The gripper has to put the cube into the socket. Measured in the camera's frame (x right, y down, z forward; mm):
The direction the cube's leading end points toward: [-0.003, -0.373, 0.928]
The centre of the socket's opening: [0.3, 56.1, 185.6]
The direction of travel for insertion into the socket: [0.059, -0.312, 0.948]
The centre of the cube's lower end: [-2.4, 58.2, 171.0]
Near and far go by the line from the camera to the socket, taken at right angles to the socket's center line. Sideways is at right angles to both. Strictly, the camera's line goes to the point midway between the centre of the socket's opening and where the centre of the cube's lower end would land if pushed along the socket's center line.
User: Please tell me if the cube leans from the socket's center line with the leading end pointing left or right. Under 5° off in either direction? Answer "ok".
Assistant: ok

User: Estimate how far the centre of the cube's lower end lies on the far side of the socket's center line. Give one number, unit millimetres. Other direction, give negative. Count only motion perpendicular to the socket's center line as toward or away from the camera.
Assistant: -2.3

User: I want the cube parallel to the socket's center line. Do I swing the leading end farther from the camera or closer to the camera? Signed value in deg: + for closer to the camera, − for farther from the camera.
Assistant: -3

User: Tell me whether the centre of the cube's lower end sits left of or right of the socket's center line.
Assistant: Left
